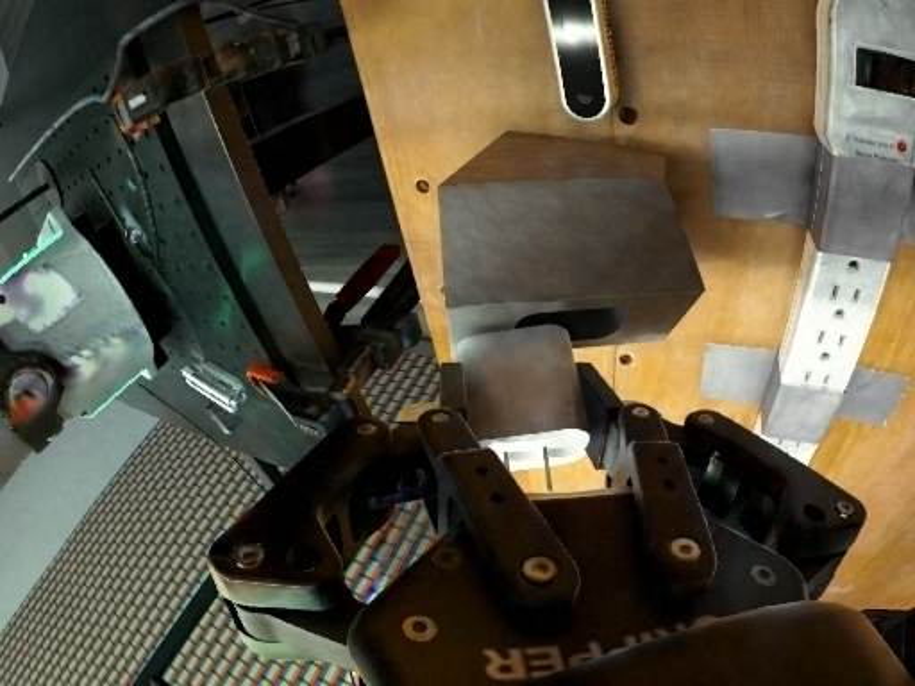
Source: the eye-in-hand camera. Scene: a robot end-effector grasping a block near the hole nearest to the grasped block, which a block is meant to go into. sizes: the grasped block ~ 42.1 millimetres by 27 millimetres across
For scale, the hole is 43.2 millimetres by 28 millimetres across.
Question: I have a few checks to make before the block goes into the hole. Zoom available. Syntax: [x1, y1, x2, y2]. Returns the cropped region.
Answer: [330, 240, 700, 610]
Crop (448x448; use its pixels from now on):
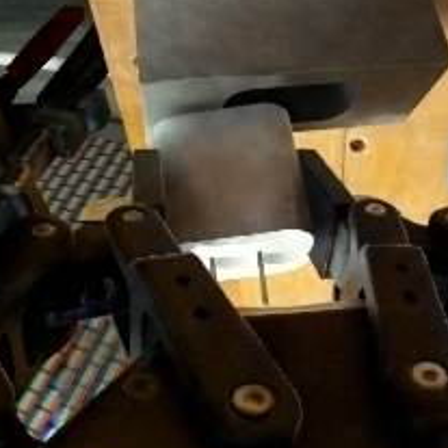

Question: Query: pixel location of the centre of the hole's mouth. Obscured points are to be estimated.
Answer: [289, 106]

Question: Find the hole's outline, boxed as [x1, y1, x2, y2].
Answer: [221, 82, 359, 127]

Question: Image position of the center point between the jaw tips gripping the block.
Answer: [222, 176]

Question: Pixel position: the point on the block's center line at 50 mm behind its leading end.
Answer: [239, 288]

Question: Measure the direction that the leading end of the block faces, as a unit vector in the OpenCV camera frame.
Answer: [-0.03, -0.78, 0.62]

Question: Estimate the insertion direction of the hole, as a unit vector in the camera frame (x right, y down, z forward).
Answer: [-0.07, -0.91, 0.40]

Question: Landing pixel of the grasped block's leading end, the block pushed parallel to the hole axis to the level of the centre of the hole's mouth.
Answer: [219, 115]

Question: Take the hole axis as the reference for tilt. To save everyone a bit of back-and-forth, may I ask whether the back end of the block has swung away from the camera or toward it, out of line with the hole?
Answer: Toward

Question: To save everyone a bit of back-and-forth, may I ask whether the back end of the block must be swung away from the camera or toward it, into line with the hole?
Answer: Away

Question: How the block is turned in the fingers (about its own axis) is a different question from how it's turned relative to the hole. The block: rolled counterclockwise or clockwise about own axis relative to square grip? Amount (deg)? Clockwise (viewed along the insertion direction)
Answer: counterclockwise, 14 degrees

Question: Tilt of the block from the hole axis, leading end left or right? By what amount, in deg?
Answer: left, 1 degree

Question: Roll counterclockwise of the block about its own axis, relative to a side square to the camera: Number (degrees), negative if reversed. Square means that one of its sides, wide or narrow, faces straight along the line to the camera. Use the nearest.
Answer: 2

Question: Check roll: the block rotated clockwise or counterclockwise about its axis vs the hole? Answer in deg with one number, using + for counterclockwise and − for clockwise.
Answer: 9

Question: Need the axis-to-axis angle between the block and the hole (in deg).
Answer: 15 degrees
